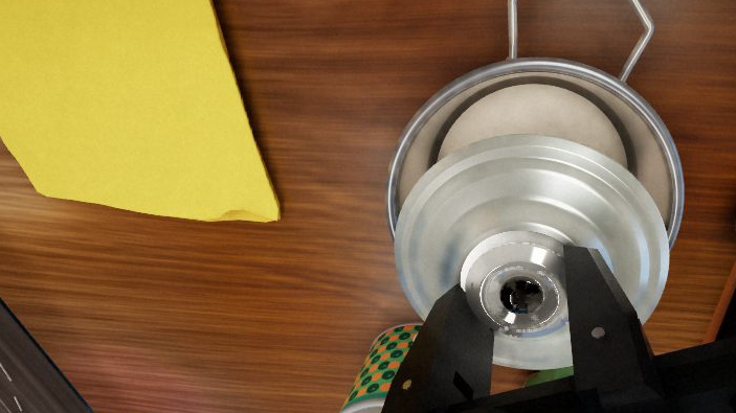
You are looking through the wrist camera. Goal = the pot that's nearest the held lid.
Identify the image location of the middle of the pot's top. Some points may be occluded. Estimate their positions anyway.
x=529, y=222

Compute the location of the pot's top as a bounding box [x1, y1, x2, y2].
[386, 56, 684, 334]

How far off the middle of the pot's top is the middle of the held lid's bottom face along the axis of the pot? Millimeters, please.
6 mm

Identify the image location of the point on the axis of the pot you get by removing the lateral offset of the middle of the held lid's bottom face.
x=529, y=230

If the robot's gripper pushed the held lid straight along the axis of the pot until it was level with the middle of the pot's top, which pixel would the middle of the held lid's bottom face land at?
x=525, y=259

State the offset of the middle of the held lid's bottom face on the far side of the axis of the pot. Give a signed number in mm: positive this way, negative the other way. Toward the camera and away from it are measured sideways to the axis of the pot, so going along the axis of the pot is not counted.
15

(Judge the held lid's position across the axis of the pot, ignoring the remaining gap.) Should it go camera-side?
Yes.

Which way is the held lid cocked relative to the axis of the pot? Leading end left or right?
Right

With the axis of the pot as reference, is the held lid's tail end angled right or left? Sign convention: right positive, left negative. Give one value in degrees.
-4

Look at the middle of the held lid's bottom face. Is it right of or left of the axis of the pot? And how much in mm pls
Left, 1 mm

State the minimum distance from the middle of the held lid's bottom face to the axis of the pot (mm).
15 mm
